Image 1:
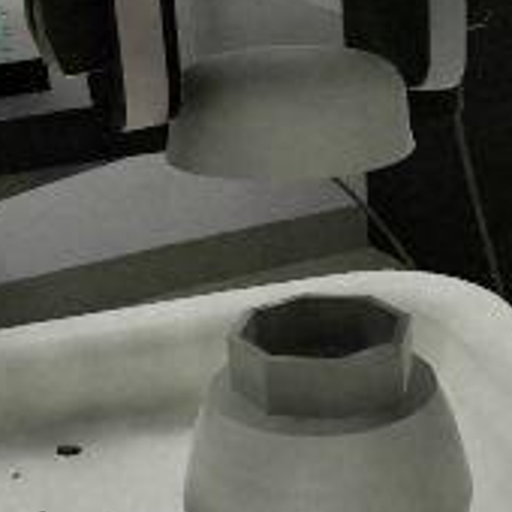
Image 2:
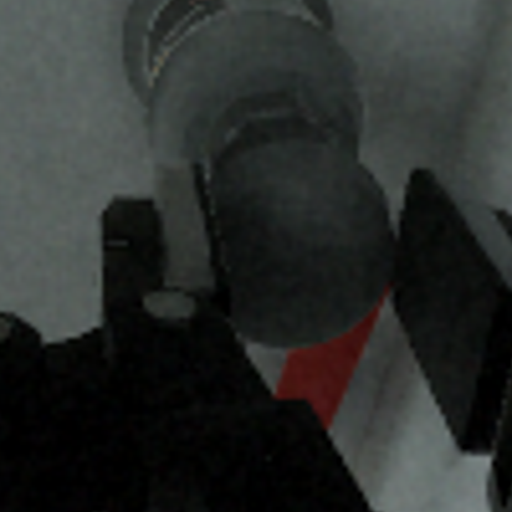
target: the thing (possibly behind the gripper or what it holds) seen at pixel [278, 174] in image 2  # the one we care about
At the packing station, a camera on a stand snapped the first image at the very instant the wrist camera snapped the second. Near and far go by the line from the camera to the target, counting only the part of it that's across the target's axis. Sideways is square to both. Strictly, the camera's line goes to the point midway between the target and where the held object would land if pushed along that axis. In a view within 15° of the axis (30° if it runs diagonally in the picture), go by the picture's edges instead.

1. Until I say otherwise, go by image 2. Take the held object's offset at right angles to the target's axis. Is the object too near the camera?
Yes
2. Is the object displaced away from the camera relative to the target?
No
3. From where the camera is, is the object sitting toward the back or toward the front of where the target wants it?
front
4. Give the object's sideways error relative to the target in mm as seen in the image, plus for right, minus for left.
-2 mm
